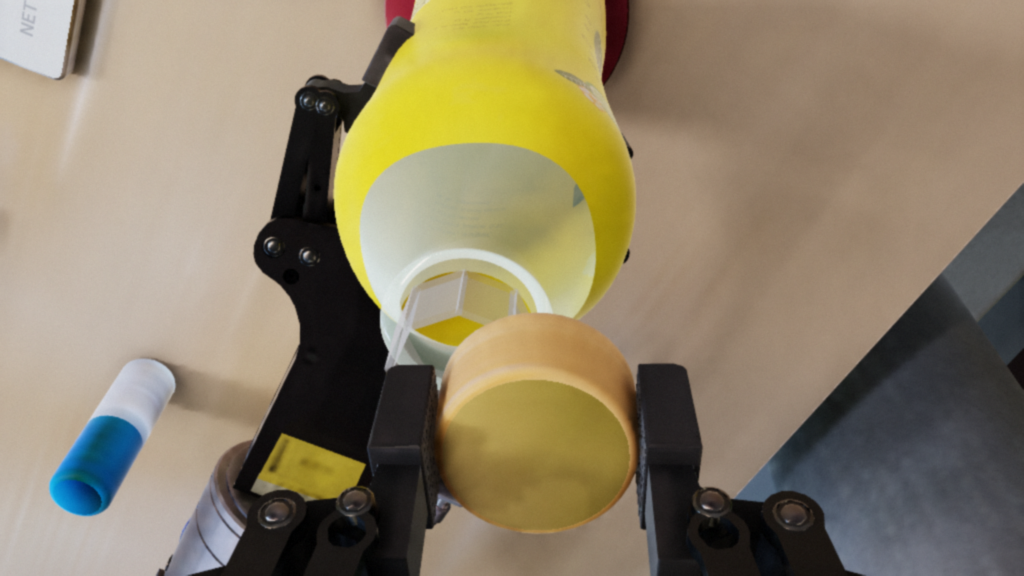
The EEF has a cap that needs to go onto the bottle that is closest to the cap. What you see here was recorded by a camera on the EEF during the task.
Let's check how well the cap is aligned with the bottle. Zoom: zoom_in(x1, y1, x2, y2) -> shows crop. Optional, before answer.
zoom_in(290, 116, 750, 576)
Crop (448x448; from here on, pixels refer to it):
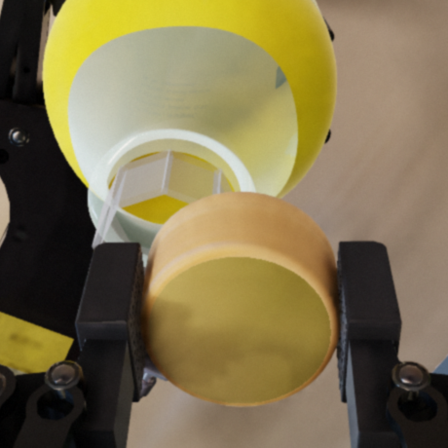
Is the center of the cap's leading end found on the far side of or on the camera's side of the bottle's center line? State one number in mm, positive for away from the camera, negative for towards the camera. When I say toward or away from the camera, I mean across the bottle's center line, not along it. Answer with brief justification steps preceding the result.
Leading end at (241,272), bottle at (166,249)
Gap along the axis ≈ 8.3 mm
Pushed straight on, it lands at (242,242)
Its miss has a component of 12.8 px towards the camera
Scale that way ≈ 4.56 px/mm
Offset = 12.8 / 4.56 = 2.8 mm
Answer: -2.8
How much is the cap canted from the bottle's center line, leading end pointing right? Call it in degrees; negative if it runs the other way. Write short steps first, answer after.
Leading end at (241,272)
10 mm back along its center line: (240,308)
If it were straight, that would be at (240,312)
The difference has a component of 0.7 px left
At about 6.37 px/mm, that's 0.7 / 6.37 = 0.1 mm
Its back end leans asin(0.1 / 10) = 1° that way, so its leading end points right
Answer: 1
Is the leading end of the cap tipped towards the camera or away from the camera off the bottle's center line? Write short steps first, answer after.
Leading end at (241,272)
10 mm back along its center line: (240,308)
If it were straight, that would be at (240,312)
The difference has a component of 4.0 px towards the camera
At about 4.86 px/mm, that's 4.0 / 4.86 = 0.8 mm
Its back end leans asin(0.8 / 10) = 5° that way, so its leading end points away from the camera
Answer: Away
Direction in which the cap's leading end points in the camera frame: [0.04, -0.46, 0.89]
